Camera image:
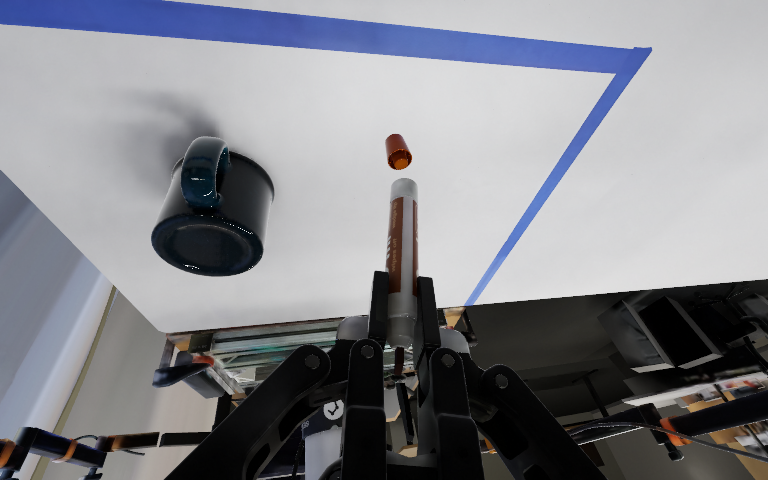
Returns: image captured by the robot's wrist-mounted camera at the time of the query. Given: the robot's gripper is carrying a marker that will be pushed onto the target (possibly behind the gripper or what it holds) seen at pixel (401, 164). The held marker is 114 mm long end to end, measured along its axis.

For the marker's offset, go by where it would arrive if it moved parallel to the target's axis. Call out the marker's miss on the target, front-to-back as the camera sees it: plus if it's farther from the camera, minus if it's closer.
-4.4 mm

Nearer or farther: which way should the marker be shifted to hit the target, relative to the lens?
Farther

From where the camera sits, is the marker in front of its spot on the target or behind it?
in front

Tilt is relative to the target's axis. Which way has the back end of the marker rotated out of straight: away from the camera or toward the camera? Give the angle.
Toward the camera, 3.7°

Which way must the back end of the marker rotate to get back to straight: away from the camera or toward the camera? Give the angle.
Away from the camera, 3.7°

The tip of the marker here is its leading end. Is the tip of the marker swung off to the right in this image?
Yes.

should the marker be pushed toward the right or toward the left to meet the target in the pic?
toward the right
